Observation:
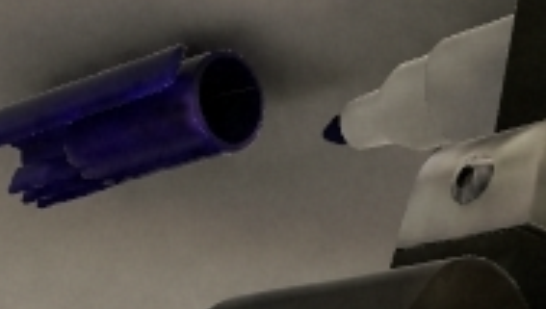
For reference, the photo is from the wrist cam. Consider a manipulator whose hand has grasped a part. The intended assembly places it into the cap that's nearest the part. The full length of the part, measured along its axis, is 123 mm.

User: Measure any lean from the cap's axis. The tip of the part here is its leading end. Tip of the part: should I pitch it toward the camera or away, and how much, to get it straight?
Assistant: Toward, 13.9°

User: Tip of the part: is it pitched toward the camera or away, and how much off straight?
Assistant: Away, 13.9°

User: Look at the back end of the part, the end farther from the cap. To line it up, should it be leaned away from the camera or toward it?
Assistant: Away

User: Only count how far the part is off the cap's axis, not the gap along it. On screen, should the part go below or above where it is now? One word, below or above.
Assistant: above

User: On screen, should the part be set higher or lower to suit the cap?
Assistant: higher

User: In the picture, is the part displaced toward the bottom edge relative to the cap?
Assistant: Yes

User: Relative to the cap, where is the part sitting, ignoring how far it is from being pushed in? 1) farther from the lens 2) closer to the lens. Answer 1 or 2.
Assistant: 1

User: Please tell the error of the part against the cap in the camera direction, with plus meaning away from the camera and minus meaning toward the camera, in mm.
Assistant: +3.3 mm
